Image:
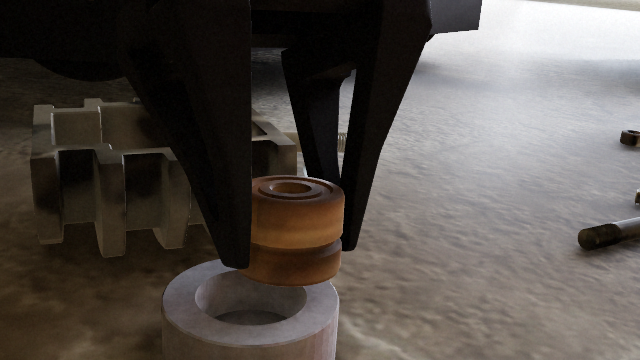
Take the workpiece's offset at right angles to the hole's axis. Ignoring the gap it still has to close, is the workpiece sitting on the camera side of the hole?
No
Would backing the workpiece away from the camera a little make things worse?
Yes
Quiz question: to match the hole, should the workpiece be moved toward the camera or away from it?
Toward it
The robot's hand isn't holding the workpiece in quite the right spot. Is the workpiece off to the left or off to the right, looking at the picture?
It's off to the right.
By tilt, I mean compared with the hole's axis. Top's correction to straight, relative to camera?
5° toward the camera.
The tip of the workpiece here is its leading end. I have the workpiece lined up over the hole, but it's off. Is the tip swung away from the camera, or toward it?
Toward the camera.
